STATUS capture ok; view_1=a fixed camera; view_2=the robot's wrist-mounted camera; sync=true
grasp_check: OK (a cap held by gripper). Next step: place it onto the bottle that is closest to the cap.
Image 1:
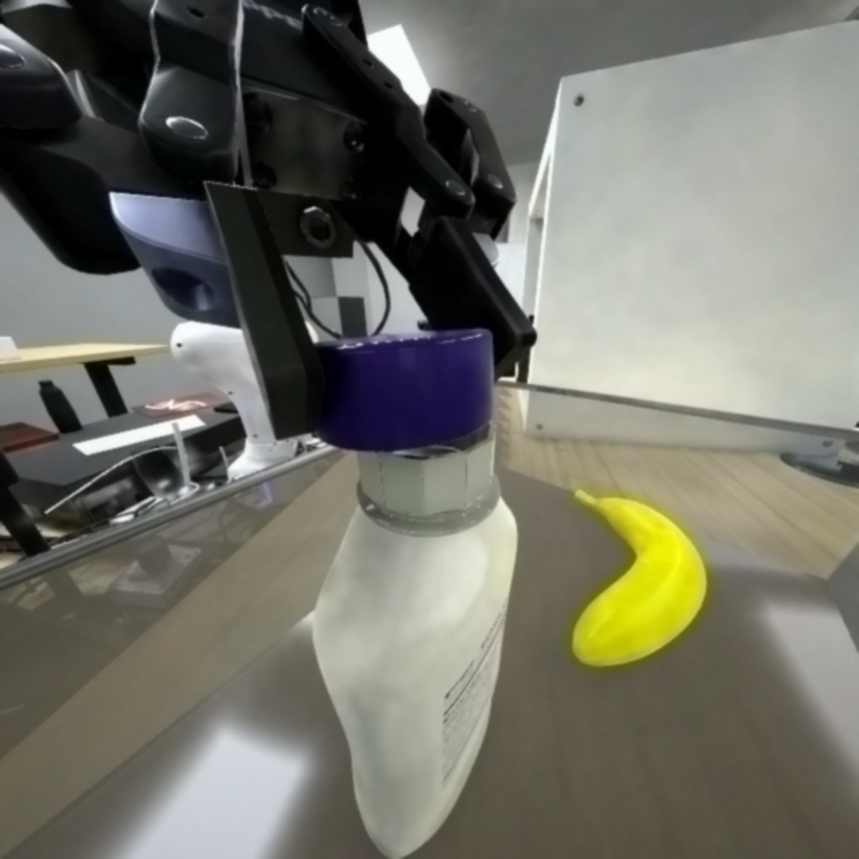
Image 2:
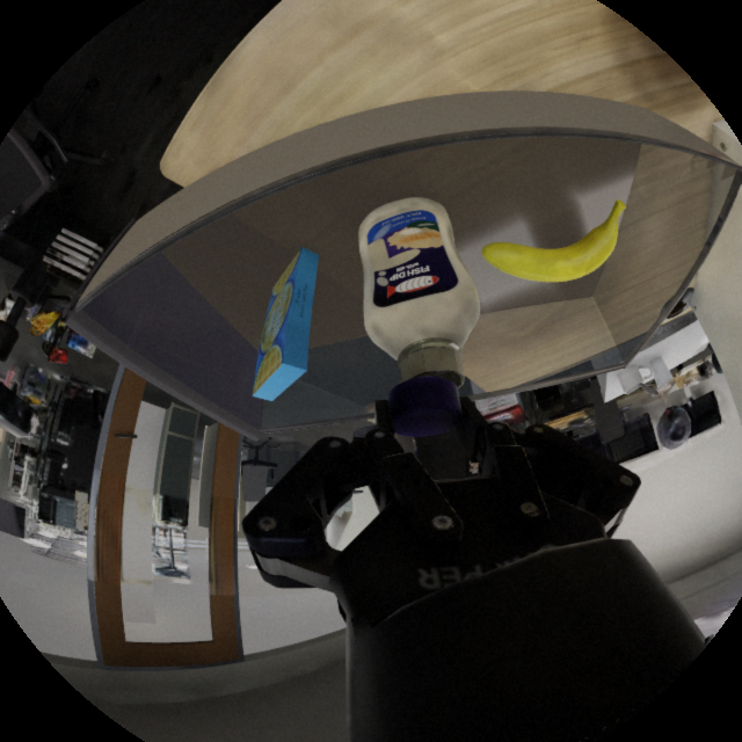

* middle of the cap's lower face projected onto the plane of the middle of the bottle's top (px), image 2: [421, 387]
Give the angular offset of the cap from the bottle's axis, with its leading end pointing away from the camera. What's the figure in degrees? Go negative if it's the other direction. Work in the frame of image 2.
+4
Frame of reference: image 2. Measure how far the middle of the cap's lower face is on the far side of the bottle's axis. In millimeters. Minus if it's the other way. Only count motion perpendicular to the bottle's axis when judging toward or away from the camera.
+0.2
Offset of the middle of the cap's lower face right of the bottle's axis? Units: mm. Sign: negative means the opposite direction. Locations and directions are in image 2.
-7.6
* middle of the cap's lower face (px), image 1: [403, 415]
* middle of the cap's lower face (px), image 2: [422, 395]
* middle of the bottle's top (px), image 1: [425, 425]
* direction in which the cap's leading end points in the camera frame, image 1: [0.08, 0.93, 0.35]
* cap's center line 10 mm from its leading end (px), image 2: [424, 411]
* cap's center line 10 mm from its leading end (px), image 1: [398, 372]
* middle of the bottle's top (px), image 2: [434, 385]
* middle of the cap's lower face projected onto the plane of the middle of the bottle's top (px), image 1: [404, 434]
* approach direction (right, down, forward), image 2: [-0.05, -0.88, 0.48]
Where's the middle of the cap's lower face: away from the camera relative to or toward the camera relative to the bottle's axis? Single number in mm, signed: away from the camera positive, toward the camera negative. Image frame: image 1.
-5.4
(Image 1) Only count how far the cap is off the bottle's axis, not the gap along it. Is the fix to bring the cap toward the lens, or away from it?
Away from the lens, 5.4 mm.
